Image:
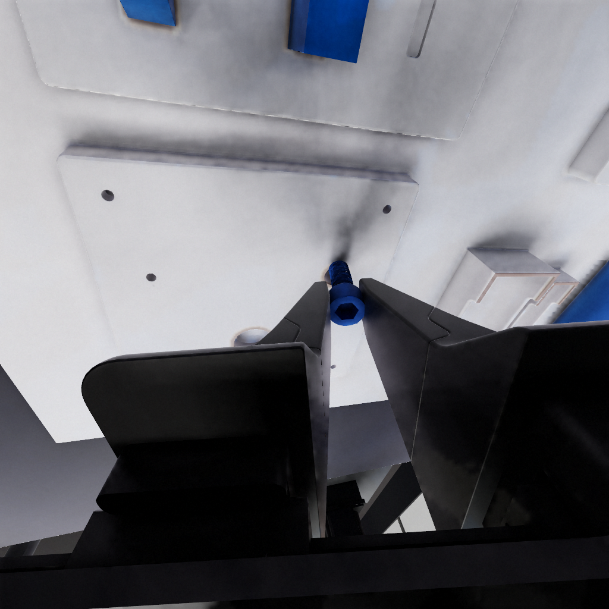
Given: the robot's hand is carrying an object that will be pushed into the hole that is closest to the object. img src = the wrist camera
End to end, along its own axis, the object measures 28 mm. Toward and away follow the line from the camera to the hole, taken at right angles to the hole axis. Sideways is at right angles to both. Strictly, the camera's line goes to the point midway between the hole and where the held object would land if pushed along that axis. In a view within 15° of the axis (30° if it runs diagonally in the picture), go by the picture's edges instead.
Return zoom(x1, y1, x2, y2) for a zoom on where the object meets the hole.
zoom(300, 230, 400, 330)
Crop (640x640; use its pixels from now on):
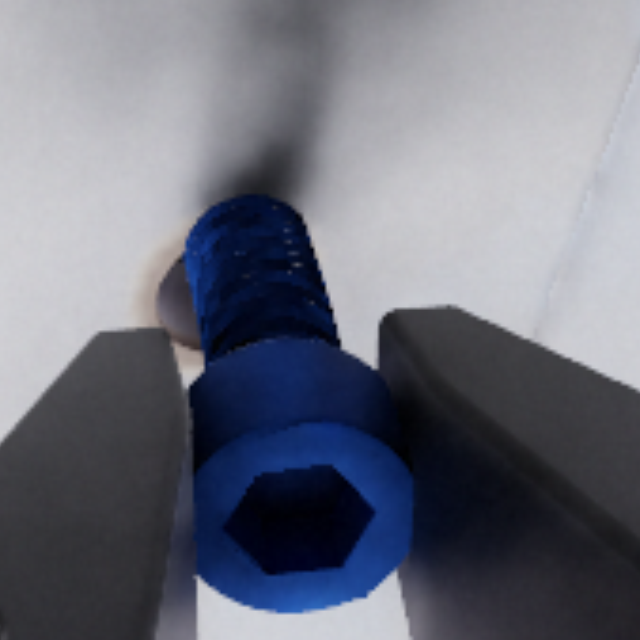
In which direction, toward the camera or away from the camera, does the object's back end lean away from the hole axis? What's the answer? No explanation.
toward
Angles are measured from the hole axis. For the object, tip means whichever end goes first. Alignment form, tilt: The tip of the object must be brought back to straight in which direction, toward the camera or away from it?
The tip must be brought back 11° toward the camera.
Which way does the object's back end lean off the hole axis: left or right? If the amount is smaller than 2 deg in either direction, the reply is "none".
left
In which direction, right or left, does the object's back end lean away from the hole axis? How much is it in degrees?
left, 9 deg
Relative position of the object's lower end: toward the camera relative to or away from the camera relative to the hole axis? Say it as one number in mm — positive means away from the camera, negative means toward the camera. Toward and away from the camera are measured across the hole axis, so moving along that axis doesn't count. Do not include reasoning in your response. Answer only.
-4
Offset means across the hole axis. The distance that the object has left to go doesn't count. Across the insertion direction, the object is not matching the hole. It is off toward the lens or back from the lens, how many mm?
Toward the lens, 4 mm.
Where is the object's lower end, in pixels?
(247, 247)
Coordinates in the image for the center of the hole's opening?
(223, 294)
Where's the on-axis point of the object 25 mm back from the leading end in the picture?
(293, 484)
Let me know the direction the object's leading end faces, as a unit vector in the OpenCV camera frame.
[-0.01, -0.59, 0.81]
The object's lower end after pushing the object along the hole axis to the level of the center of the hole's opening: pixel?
(236, 227)
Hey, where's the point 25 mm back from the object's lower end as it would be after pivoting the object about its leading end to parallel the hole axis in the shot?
(390, 515)
